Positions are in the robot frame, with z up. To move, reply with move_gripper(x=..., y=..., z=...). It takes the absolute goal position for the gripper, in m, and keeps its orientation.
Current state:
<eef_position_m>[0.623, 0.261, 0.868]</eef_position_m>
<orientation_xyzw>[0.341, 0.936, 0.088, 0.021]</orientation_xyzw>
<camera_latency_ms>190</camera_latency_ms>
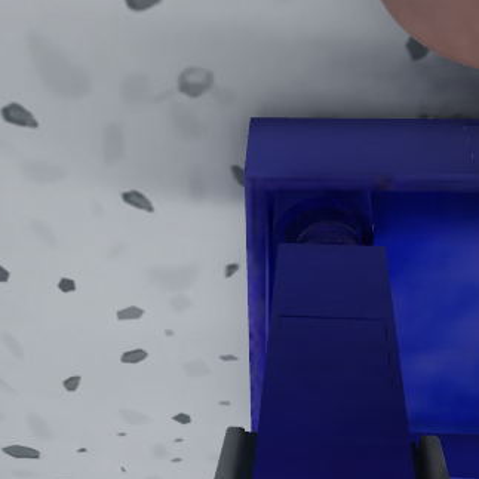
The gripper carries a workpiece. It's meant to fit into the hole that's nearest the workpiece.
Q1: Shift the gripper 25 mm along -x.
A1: move_gripper(x=0.598, y=0.261, z=0.868)
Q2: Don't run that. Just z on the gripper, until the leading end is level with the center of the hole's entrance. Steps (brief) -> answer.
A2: Now at [0.623, 0.261, 0.868]
Move by [0.000, 0.000, -0.005]
x: 0.623 + 0.000 = 0.623
y: 0.261 + 0.000 = 0.261
z: 0.868 - 0.005 = 0.863
So: move_gripper(x=0.623, y=0.261, z=0.863)
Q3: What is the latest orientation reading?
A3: [0.341, 0.936, 0.088, 0.021]
